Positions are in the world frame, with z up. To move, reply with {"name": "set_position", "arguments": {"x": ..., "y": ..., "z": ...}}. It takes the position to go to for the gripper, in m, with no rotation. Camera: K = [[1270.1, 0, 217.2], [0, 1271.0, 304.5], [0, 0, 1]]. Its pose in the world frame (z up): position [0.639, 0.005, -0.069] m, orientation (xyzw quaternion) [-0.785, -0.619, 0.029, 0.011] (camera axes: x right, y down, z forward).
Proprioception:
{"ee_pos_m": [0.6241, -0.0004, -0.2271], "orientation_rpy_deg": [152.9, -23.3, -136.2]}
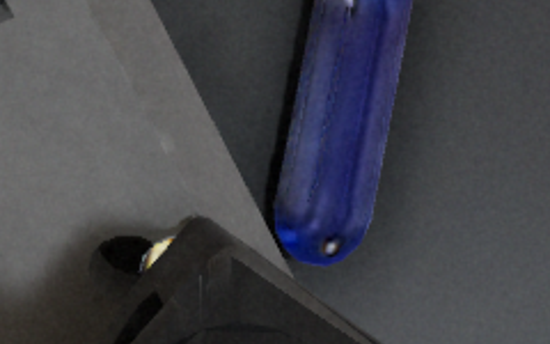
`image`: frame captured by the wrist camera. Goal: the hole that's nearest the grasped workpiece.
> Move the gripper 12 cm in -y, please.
{"name": "set_position", "arguments": {"x": 0.6241, "y": -0.1204, "z": -0.2271}}
